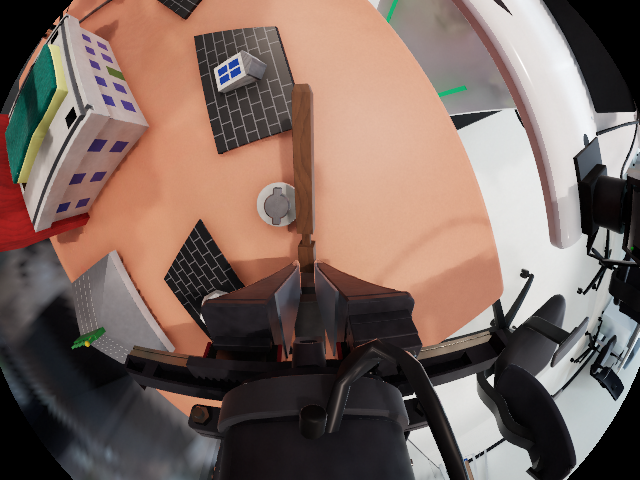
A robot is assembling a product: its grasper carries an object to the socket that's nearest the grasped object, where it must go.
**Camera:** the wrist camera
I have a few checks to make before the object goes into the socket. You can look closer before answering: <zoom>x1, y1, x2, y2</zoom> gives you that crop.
<zoom>250, 210, 360, 320</zoom>
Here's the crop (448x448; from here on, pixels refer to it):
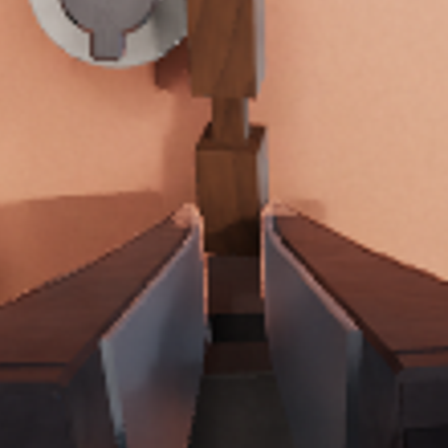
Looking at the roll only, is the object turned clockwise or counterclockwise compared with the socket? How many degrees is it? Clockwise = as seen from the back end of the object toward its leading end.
Hard to tell from this view: probably between 23° clockwise and 9° counterclockwise. A closer look or another angle would help.
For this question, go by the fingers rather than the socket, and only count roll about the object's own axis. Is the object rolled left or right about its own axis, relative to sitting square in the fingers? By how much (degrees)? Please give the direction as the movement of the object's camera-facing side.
Hard to tell from this view: somewhere between 37° left and 5° left. I'd look again from closer, or from another side.
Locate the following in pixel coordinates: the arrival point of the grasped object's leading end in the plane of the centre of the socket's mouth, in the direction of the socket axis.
(240, 318)
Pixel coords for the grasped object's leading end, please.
(235, 239)
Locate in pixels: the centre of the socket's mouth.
(240, 327)
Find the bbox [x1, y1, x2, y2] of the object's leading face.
[200, 220, 269, 259]
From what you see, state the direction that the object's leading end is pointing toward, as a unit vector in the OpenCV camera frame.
[0.01, 0.88, 0.47]
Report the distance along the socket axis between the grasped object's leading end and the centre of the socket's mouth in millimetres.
14.8 mm
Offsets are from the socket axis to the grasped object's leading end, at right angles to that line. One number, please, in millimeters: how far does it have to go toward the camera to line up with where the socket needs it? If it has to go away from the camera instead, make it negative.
+3.4 mm
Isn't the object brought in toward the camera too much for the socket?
No
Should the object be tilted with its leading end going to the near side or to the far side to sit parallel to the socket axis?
near side
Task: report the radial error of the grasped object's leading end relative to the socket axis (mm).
3.4
